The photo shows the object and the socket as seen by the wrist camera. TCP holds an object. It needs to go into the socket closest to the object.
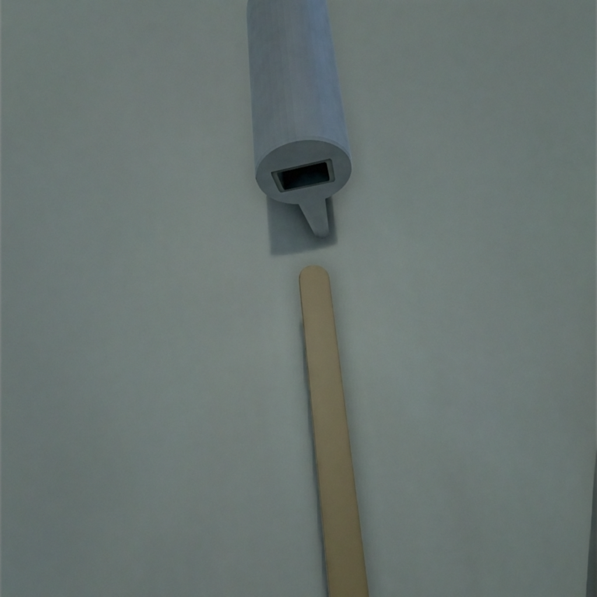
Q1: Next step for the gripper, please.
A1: Turn the object 16° counterclockwise, as seen from its rear end. Then slide it straight in.
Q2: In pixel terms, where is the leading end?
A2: (312, 266)
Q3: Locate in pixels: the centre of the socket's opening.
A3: (303, 176)
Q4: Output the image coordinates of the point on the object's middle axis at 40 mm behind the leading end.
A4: (345, 561)
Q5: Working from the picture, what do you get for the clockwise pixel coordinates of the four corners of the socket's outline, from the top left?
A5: (276, 172), (326, 161), (330, 180), (283, 190)
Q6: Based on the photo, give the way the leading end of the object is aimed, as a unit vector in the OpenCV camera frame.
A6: [-0.09, -0.96, 0.27]
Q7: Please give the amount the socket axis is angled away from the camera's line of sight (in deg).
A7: 53°
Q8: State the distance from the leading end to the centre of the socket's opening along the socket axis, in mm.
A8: 17.0 mm
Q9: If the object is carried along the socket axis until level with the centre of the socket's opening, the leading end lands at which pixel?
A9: (303, 176)
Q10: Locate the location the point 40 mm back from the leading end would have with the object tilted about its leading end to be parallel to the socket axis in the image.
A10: (343, 562)
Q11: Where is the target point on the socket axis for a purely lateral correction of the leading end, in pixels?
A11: (313, 266)
